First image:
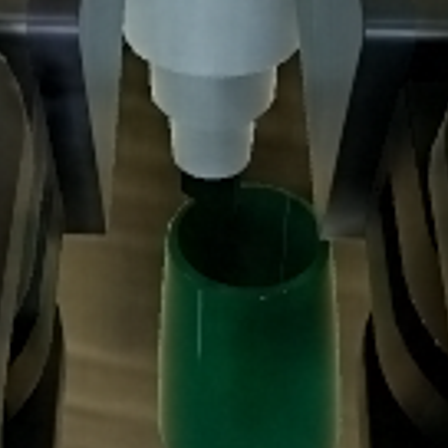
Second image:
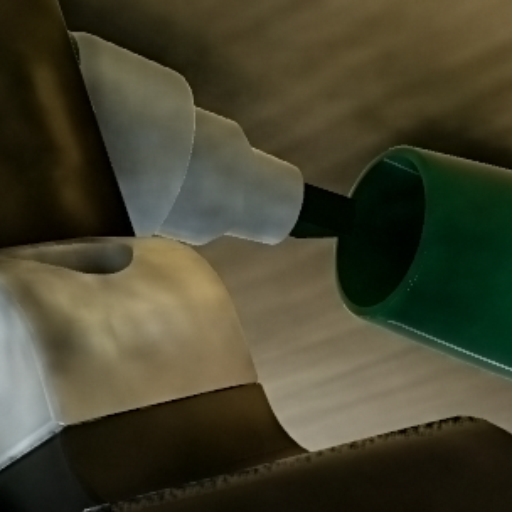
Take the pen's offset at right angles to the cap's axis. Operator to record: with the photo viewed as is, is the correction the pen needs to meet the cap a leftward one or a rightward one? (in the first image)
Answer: Rightward
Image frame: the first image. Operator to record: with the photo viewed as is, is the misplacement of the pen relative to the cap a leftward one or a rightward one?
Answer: Leftward
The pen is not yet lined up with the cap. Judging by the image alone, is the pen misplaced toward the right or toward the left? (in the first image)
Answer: Toward the left
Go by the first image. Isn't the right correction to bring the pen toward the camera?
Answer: Yes
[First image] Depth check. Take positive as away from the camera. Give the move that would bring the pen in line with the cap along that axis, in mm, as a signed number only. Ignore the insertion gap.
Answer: -1.4
